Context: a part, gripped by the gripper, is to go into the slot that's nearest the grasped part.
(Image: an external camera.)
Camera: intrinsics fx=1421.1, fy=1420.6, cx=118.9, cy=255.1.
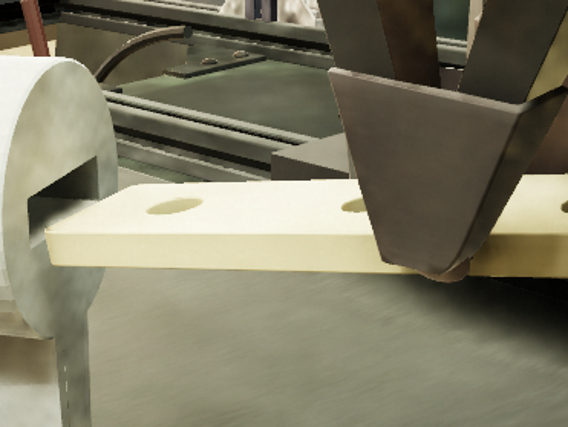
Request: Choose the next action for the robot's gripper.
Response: Tilt the part's back end 4 degrees toward the bottom of the picture and 15 degrees to the far side, pivoting on its leading end. Shift the part 4.0 mm toward the top of the picture. Then push it straight in.
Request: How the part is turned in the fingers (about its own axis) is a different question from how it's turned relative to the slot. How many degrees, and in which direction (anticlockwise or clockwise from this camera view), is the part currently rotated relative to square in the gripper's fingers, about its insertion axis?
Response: 3°, anticlockwise
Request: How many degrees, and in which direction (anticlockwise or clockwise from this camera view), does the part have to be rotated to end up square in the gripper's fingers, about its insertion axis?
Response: 3°, clockwise
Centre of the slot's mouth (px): x=65, y=200
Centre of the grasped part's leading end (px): x=89, y=224
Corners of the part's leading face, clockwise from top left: x=39, y=231, x=128, y=185, x=135, y=217, x=46, y=266
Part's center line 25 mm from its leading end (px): x=205, y=224
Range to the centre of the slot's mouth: 25.5 cm
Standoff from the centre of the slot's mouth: 4.8 mm
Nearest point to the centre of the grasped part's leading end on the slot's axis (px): x=89, y=201
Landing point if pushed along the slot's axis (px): x=64, y=222
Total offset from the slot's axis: 4.0 mm
